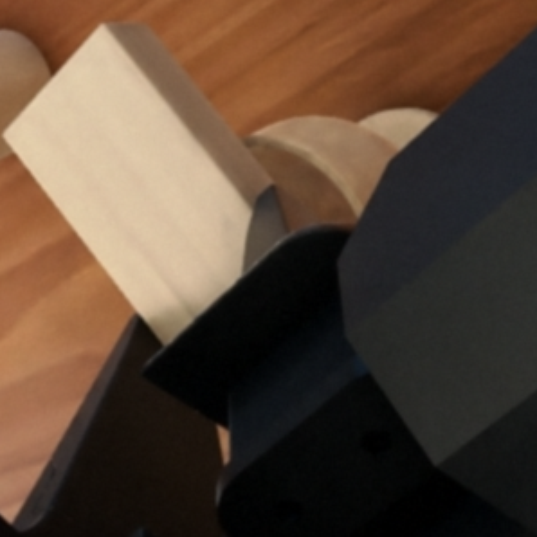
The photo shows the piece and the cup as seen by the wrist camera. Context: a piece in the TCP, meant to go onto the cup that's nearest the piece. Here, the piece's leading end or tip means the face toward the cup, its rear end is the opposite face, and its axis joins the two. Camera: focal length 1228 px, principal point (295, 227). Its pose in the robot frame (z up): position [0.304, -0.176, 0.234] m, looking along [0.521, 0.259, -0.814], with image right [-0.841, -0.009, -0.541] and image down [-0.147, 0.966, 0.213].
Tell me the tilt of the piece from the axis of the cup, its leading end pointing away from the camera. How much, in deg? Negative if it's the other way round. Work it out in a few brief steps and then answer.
Leading end at (247, 267)
10 mm back along its center line: (221, 278)
If it were straight, that would be at (213, 282)
The difference has a component of 8.0 px closer to the camera
At about 4.56 px/mm, that's 8.0 / 4.56 = 1.8 mm
Its rear end leans asin(1.8 / 10) = 10° that way, so its leading end points farther from the camera
Answer: 10
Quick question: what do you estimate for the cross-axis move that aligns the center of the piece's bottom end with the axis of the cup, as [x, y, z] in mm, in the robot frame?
[-0.1, 0.7, 0.0]
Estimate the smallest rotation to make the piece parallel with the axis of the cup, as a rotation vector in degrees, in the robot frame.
[-5, 9, 0]
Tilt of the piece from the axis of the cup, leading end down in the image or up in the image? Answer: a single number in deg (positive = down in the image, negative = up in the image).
0
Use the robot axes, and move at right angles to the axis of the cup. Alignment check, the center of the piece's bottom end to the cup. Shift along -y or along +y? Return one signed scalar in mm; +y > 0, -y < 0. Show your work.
Move down in the image ≈ 0.6 mm, along [-0.47, 0.88, 0.00]
Move farther from the camera ≈ 0.3 mm, along [0.88, 0.47, 0.00]
y: 0.6 × 0.88 + 0.3 × 0.47 = 0.7 mm
Answer: 0.7
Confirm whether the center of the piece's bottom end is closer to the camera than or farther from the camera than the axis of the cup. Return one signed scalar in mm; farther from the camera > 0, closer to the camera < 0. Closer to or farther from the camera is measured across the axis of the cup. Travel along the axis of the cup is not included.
-0.3
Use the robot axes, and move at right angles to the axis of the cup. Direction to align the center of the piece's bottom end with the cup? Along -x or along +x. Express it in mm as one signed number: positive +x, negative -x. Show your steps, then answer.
Move down in the image ≈ 0.6 mm, along [-0.47, 0.88, 0.00]
Move farther from the camera ≈ 0.3 mm, along [0.88, 0.47, 0.00]
x: 0.6 × -0.47 + 0.3 × 0.88 = 0.0 mm
Answer: 0.0
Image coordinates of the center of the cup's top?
(267, 263)
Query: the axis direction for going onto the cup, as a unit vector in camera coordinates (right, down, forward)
[0.54, -0.21, 0.81]
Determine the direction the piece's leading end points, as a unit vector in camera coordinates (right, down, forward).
[0.40, -0.15, 0.90]
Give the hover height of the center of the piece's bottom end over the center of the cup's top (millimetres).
6.3 mm
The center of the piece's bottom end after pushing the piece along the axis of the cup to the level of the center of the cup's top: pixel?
(267, 259)
